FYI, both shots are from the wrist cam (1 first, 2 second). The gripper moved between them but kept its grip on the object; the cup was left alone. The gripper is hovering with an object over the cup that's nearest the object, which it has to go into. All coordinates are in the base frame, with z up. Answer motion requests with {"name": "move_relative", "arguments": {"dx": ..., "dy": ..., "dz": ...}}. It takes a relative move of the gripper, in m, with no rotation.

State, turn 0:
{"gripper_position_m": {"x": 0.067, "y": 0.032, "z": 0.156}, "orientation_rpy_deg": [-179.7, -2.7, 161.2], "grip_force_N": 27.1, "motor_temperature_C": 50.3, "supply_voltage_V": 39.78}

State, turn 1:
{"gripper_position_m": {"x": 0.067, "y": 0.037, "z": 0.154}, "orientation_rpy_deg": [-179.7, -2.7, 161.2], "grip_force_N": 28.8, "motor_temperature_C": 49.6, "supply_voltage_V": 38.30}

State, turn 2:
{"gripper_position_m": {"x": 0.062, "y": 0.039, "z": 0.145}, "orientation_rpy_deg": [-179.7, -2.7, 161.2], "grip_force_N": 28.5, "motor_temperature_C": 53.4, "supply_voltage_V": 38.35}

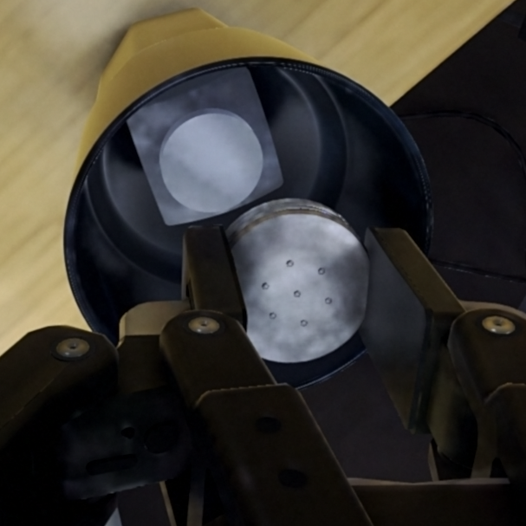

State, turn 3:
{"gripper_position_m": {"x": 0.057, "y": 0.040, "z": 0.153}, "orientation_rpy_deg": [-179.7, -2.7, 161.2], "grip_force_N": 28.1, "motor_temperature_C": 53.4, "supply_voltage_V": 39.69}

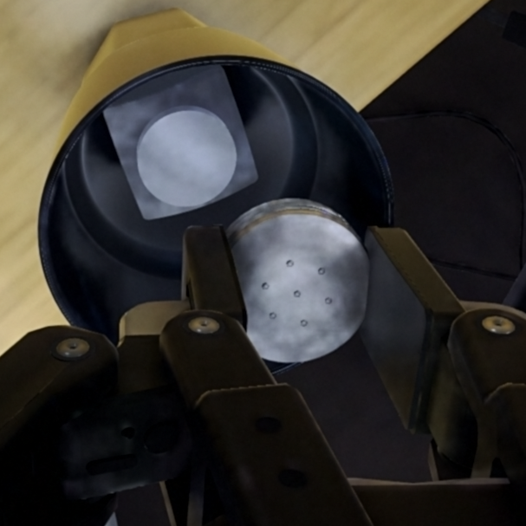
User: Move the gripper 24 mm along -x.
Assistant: {"name": "move_relative", "arguments": {"dx": -0.024, "dy": 0.000, "dz": 0.000}}
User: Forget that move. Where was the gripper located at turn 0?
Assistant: {"x": 0.067, "y": 0.032, "z": 0.156}
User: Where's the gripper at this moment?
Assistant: {"x": 0.057, "y": 0.040, "z": 0.153}
